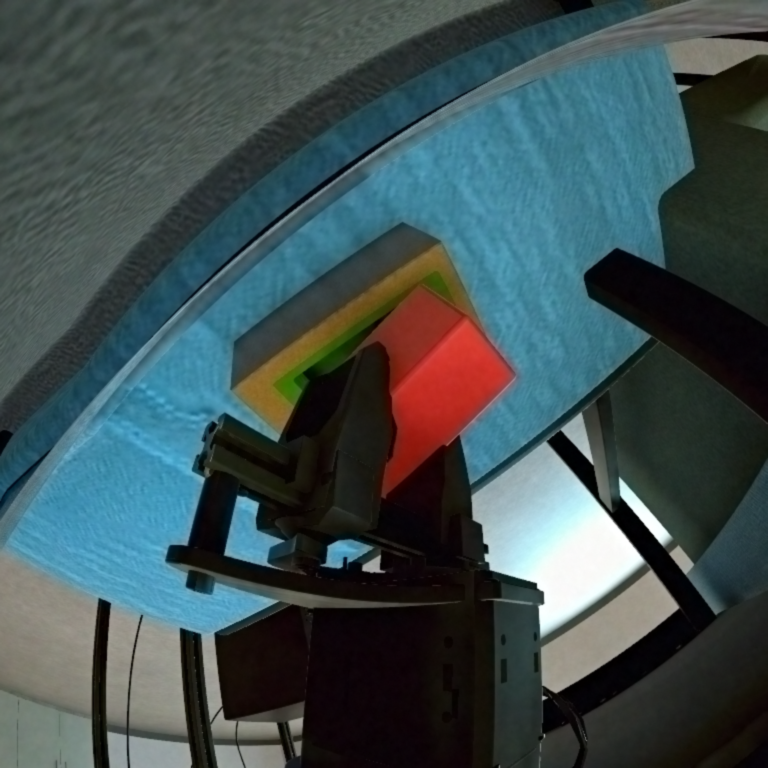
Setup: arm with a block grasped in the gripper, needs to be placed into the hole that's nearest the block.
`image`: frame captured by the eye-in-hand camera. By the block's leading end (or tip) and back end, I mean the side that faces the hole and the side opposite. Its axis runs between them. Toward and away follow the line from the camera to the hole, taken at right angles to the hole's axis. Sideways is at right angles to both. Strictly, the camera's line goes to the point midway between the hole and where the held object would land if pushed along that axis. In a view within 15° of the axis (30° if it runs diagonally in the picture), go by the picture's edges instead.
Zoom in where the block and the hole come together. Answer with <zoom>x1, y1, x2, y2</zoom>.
<zoom>210, 180, 550, 520</zoom>
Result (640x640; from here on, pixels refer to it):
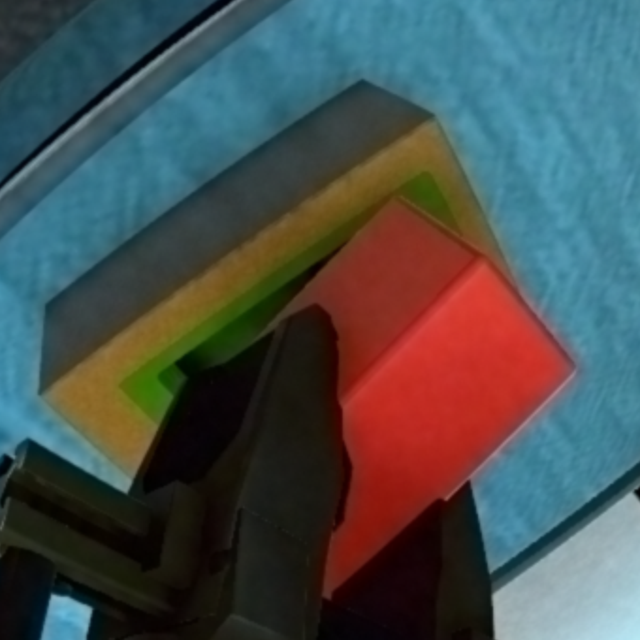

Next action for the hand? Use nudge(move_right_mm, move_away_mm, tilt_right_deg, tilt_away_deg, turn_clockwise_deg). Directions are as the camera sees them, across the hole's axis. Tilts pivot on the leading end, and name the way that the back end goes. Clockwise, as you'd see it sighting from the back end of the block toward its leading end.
nudge(0.5, 7.2, -2, 2, 12)

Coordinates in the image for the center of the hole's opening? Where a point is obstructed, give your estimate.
(316, 340)

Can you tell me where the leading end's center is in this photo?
(328, 365)

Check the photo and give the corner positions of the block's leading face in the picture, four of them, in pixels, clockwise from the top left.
(395, 190), (489, 294), (272, 510), (157, 442)

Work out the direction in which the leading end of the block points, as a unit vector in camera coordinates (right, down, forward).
[-0.32, -0.50, 0.81]

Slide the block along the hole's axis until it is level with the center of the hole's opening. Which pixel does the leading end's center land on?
(299, 316)

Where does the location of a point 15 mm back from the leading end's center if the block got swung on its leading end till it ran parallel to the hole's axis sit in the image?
(355, 413)

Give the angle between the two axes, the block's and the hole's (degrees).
3
